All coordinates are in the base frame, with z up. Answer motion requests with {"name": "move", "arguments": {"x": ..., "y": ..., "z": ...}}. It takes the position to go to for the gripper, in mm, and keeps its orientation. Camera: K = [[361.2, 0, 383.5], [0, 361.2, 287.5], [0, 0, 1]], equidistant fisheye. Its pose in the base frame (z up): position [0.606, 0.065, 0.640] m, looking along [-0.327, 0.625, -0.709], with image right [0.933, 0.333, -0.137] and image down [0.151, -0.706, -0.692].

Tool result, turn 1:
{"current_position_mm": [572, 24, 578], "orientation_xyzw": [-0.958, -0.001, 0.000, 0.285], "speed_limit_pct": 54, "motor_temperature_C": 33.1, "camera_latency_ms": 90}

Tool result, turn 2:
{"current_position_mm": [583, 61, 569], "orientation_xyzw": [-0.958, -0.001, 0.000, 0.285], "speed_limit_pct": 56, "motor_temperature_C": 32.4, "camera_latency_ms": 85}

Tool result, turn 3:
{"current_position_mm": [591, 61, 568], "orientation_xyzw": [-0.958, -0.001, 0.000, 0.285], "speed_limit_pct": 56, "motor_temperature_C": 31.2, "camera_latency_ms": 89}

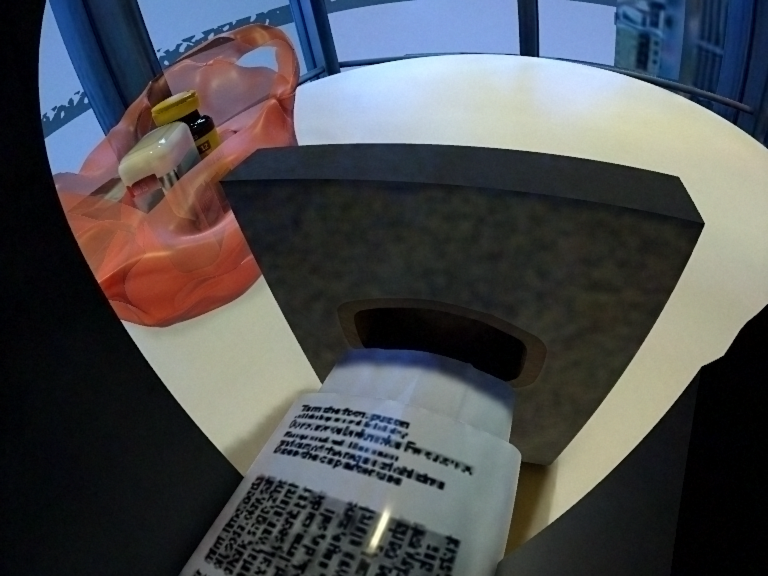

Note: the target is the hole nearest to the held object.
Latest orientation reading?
[-0.958, -0.001, 0.000, 0.285]
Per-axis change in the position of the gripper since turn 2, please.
[8, 0, -1]
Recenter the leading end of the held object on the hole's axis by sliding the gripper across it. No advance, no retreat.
{"name": "move", "arguments": {"x": 591, "y": 61, "z": 568}}
